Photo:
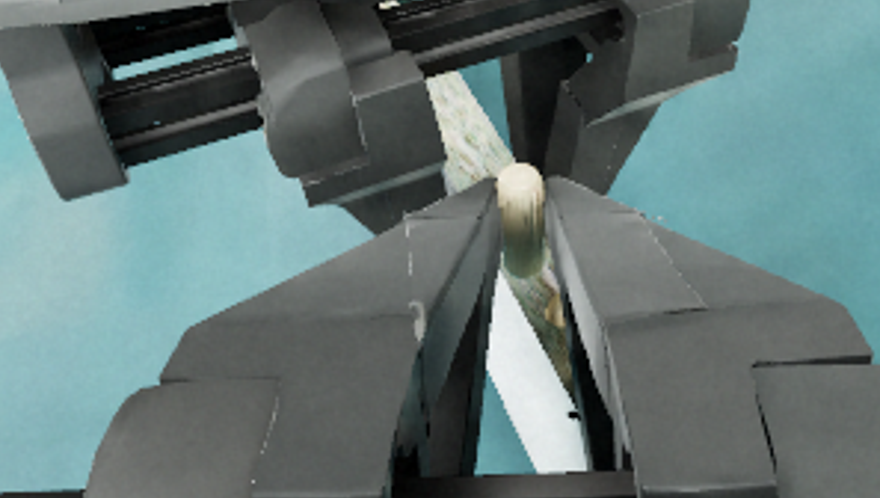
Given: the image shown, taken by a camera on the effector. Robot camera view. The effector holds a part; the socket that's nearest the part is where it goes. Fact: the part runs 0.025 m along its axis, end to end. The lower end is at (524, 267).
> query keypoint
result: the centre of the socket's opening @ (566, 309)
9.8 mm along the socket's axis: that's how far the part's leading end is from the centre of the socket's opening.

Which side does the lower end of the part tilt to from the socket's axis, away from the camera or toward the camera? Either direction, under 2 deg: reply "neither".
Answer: neither

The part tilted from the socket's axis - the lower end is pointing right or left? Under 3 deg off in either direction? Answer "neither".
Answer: neither

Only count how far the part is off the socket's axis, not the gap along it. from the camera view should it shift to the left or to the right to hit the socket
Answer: to the right

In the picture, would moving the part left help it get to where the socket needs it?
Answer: No

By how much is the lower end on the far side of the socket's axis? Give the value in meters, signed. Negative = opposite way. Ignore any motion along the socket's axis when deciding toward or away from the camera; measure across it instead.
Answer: 0.002

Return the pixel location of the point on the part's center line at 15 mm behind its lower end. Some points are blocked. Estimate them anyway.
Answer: (521, 213)

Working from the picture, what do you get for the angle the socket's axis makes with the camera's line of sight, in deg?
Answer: 37

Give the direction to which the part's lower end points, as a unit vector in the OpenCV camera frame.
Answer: [0.03, 0.74, 0.67]

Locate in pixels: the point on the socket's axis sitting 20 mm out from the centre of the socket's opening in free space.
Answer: (565, 240)

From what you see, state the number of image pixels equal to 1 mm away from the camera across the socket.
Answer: 4.2

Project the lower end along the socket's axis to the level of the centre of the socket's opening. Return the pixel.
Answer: (525, 300)

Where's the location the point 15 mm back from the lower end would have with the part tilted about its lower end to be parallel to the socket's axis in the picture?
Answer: (521, 212)
